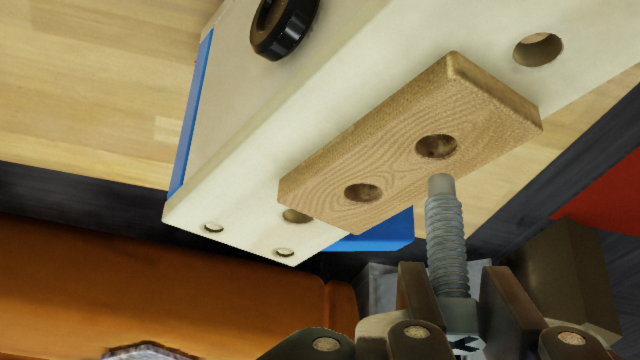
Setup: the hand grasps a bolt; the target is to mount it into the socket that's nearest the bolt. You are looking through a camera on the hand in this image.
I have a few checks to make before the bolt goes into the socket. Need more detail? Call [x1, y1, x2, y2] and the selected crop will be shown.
[390, 130, 560, 300]
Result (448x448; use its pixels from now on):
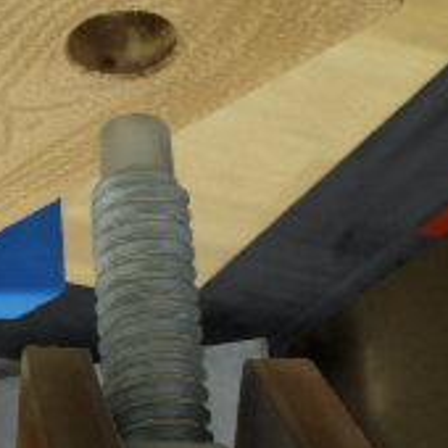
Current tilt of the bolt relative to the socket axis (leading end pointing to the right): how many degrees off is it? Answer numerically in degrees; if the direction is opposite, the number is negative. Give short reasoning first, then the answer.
Leading end at (133, 131)
30 mm back along its center line: (152, 363)
If it were straight, that would be at (153, 363)
The difference has a component of 1.7 px to the left
At about 9.5 px/mm, that's 1.7 / 9.5 = 0.2 mm
Its tail end leans asin(0.2 / 30) = 0° that way
Answer: 0
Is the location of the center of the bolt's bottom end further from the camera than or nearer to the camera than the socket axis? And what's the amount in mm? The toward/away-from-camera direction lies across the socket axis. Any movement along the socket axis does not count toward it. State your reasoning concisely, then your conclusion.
Leading end at (133, 131), socket at (122, 45)
Gap along the axis ≈ 11.2 mm
Pushed straight in, it lands at (126, 54)
Its miss has a component of 9.0 px further from the camera
Scale that way ≈ 4.88 px/mm
Offset = 9.0 / 4.88 = 1.8 mm
Answer: 1.8 mm further
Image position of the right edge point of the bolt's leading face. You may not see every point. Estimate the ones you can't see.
(170, 128)
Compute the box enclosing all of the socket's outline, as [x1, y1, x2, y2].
[67, 12, 178, 77]
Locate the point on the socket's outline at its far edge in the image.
(125, 77)
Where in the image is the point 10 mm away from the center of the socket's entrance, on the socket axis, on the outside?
(128, 114)
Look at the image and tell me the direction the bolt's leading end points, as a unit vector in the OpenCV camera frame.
[0.04, -0.83, 0.55]
